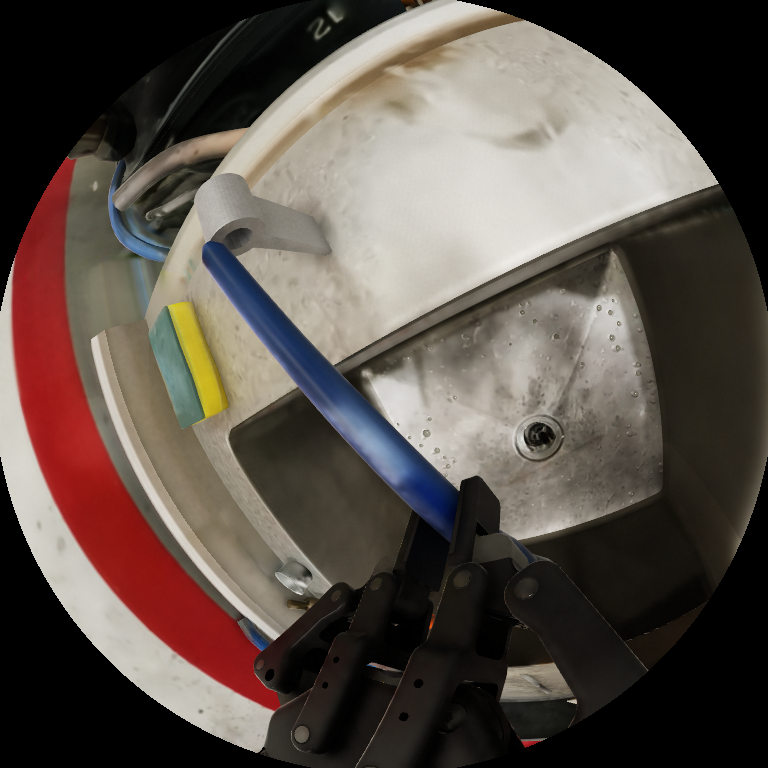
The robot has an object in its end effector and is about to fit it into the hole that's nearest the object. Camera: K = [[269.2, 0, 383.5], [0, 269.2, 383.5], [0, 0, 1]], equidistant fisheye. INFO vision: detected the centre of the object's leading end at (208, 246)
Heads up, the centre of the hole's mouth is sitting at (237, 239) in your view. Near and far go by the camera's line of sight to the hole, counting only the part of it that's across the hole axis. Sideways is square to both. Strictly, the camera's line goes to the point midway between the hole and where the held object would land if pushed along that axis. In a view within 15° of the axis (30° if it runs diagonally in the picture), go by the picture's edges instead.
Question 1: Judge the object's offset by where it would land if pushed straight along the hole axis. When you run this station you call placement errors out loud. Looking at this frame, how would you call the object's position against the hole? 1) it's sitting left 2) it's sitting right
1
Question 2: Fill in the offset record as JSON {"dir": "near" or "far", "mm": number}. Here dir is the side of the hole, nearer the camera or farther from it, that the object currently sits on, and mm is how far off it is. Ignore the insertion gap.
{"dir": "near", "mm": 6.8}
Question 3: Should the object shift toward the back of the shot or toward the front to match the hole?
Toward the back
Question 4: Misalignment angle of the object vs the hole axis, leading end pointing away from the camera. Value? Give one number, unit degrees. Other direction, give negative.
-1.5
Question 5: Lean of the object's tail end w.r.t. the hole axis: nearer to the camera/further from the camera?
Further
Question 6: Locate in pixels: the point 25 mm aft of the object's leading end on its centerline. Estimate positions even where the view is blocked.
(246, 294)
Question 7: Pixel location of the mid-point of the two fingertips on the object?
(458, 499)
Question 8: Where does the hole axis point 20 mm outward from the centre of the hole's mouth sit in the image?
(254, 280)
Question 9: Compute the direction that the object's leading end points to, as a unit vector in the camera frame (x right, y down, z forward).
[-0.65, -0.74, -0.19]
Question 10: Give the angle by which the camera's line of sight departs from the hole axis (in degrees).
53.6
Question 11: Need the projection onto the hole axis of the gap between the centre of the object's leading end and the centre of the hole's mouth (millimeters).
2.4
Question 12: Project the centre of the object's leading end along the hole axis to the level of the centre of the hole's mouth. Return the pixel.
(206, 241)
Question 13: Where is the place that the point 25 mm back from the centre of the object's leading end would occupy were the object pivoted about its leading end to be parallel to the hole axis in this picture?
(229, 304)
